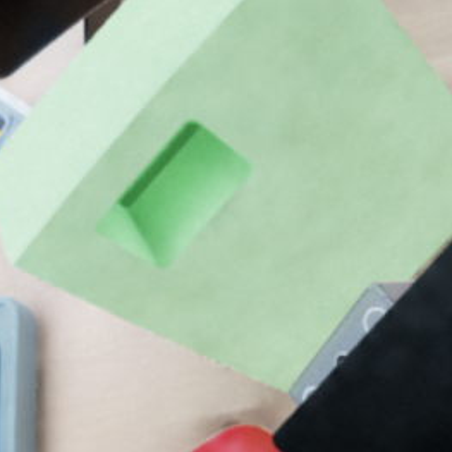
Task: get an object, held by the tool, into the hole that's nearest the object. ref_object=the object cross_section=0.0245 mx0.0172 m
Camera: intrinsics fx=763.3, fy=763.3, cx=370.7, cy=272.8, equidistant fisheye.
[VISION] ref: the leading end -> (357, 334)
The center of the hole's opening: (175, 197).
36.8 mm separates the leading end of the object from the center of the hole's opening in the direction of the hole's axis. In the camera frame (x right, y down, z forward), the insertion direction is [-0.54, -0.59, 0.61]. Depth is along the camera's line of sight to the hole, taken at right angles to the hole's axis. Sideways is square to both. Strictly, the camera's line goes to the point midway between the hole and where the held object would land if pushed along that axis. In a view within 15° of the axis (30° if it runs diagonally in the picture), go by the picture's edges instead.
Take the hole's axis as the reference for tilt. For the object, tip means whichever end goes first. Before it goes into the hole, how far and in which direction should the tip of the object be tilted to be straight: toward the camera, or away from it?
13° away from the camera

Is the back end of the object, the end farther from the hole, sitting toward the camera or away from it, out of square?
Away from it

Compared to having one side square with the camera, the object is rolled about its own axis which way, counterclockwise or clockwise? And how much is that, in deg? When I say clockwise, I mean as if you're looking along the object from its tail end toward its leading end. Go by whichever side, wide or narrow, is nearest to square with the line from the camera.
Counterclockwise, 31°

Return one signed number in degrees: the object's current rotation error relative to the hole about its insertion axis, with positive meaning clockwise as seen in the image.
-20

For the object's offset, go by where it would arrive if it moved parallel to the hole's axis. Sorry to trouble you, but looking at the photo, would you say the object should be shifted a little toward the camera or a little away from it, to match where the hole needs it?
toward

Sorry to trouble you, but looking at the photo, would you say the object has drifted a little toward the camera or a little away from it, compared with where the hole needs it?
away
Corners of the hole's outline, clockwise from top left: (190, 116), (256, 168), (163, 270), (91, 230)
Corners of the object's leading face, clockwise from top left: (369, 278), (431, 276), (348, 378), (283, 392)
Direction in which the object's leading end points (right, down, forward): [-0.60, -0.69, 0.41]
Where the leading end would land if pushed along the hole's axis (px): (255, 209)
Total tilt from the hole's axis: 13°
